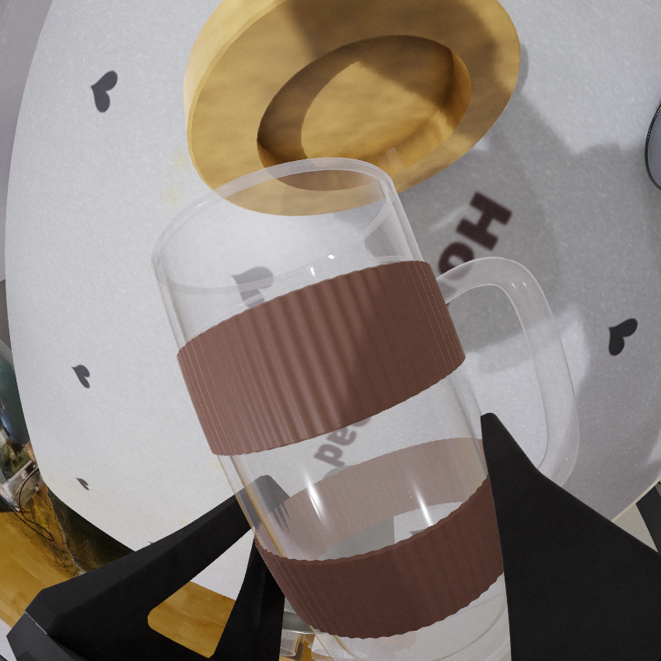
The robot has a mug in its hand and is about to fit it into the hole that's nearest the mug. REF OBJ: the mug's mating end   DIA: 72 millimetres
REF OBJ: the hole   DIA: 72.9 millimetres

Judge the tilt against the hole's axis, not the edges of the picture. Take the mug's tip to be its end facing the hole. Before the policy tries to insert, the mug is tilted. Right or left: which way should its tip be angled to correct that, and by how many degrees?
Right, 3.7 degrees
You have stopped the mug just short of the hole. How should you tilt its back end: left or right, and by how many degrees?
Left, 3.7°
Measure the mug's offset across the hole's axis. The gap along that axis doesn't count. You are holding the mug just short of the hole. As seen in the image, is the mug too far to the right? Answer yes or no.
No
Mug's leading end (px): (276, 237)
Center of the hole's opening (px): (370, 127)
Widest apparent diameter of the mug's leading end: 255 px
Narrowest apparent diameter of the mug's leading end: 109 px
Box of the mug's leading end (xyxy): [149, 155, 392, 289]
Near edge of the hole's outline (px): (358, 40)
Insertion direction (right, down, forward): [-0.29, -0.91, 0.31]
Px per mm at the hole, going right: 3.1
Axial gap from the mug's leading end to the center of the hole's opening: 26.6 mm
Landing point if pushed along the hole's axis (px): (257, 164)
